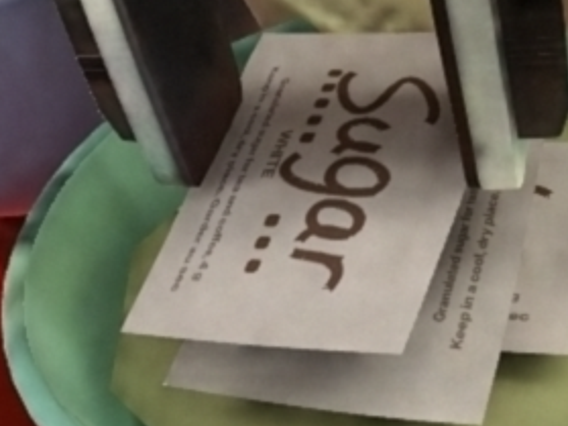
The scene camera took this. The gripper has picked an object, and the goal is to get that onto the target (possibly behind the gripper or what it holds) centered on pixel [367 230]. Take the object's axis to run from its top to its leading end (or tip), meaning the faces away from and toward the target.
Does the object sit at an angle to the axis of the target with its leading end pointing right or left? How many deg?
0°
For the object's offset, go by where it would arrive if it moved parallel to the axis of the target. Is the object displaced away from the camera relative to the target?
Yes
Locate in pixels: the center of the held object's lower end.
(334,164)
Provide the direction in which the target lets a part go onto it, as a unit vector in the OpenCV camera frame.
[0.25, 0.86, 0.44]
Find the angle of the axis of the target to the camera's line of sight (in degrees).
49
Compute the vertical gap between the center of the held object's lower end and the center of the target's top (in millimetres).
11.4
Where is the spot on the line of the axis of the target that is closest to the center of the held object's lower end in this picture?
(351,167)
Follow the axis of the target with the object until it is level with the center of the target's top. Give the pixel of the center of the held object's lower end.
(351,227)
